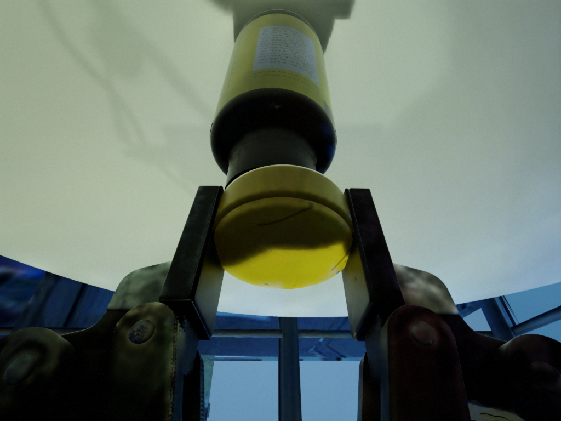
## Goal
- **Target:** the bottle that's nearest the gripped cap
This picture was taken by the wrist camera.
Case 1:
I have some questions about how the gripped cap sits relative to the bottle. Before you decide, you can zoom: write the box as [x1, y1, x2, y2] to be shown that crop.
[160, 130, 360, 330]
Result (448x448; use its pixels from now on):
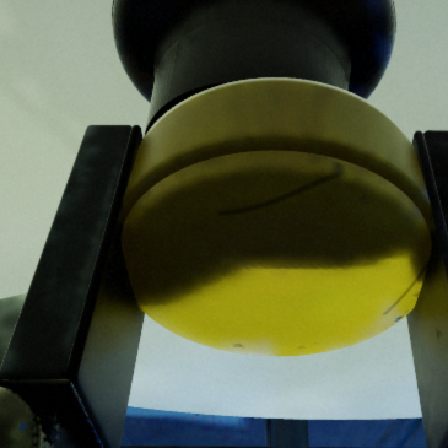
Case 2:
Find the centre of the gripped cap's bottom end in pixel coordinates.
[276, 194]
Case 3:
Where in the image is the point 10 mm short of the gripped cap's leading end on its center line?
[275, 250]
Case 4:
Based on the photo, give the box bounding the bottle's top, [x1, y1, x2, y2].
[142, 80, 352, 217]
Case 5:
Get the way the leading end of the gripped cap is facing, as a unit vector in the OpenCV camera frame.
[0.02, -0.71, 0.70]
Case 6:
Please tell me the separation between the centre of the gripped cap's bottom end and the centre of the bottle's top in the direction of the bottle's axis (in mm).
8.6
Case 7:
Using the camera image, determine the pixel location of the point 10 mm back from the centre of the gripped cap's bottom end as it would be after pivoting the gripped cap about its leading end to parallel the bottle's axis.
[275, 255]
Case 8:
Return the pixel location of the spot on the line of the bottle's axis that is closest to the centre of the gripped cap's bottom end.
[246, 204]
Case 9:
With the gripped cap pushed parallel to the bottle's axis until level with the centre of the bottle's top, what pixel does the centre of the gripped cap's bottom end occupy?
[276, 147]
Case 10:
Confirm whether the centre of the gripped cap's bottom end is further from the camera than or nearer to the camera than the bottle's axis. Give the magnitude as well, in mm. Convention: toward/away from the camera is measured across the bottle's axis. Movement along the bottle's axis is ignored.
2.6 mm nearer
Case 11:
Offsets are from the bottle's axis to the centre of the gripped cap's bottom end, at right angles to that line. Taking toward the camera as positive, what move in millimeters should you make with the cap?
-2.6 mm
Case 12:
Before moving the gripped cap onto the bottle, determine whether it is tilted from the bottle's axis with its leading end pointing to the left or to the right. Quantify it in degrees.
0°
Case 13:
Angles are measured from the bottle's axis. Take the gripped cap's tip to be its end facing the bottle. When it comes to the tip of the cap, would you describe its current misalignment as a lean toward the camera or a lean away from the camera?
Away
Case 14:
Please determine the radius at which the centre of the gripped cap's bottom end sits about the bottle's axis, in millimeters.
4.9
